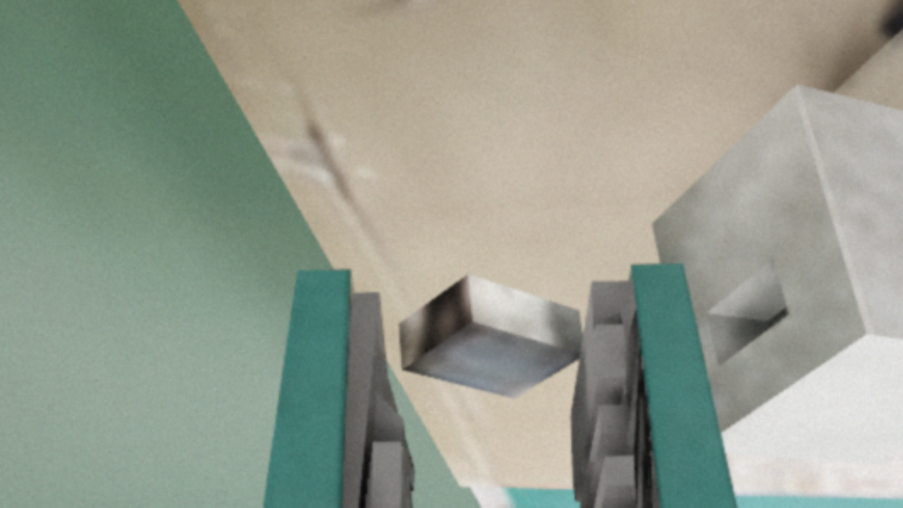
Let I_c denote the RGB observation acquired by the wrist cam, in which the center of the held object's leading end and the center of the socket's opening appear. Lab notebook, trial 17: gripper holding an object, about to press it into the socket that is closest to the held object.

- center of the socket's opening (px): [745, 313]
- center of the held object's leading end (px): [546, 355]
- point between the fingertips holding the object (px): [490, 354]
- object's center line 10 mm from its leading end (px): [461, 330]
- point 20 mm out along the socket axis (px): [566, 288]
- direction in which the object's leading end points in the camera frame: [0.74, 0.29, 0.60]
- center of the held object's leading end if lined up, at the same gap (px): [577, 290]
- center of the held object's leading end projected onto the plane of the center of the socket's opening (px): [711, 373]

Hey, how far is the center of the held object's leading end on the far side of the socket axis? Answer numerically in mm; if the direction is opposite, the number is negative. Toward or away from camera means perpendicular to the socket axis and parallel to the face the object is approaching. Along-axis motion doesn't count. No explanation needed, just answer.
+4.4

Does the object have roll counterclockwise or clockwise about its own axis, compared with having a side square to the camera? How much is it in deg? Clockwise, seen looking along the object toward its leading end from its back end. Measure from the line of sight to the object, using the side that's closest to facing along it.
counterclockwise, 35°

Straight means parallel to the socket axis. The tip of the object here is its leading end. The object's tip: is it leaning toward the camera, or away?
away

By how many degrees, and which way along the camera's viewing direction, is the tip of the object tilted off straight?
11° away from the camera

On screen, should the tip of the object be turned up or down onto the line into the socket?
up

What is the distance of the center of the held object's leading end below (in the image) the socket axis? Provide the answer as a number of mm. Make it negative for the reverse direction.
+6.2

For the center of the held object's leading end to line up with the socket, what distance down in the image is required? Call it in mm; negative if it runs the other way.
-6.2
